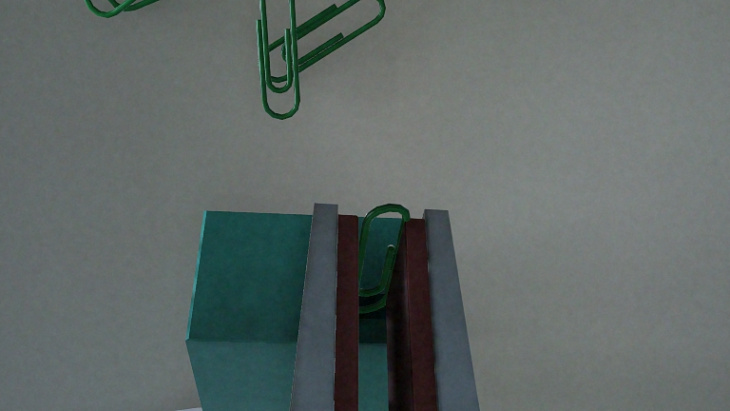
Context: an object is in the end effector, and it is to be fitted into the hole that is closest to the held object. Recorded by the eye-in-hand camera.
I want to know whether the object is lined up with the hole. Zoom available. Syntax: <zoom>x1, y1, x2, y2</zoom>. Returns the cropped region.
<zoom>240, 160, 430, 350</zoom>
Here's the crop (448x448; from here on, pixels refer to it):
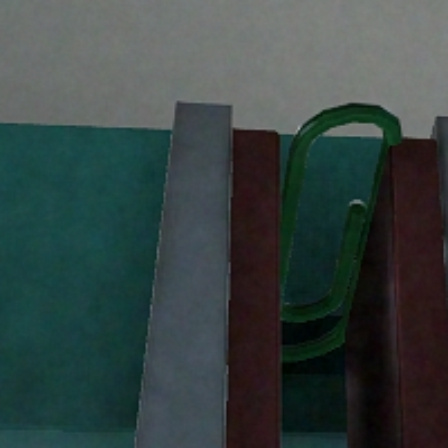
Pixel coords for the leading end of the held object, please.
(295,357)
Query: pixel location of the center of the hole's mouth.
(293,343)
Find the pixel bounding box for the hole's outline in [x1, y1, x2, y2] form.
[212, 311, 374, 376]
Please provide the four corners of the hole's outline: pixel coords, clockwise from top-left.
(213,311), (372,316), (374,376), (212,371)
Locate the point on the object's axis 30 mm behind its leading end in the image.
(343,107)
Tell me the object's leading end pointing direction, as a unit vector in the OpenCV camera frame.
[-0.10, 0.61, 0.79]
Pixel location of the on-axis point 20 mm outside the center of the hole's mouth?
(318,195)
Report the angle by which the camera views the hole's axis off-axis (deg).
29°
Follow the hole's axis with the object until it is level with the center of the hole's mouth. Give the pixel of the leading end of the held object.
(294,364)
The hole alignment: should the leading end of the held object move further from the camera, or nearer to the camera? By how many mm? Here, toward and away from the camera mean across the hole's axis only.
further, 2 mm
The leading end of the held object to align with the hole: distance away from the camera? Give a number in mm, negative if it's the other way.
2
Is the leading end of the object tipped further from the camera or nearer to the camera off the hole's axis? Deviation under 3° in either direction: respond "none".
none
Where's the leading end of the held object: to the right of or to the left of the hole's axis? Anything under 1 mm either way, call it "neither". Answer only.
neither
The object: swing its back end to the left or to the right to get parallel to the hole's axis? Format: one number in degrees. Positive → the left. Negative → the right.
0
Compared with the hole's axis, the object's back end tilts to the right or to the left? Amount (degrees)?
0°
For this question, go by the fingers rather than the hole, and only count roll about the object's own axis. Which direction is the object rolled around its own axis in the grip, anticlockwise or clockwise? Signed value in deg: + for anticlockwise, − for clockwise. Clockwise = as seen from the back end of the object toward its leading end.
11
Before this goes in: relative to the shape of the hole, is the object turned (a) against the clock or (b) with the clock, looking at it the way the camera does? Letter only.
a
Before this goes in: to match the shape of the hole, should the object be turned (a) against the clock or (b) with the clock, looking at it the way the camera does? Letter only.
b
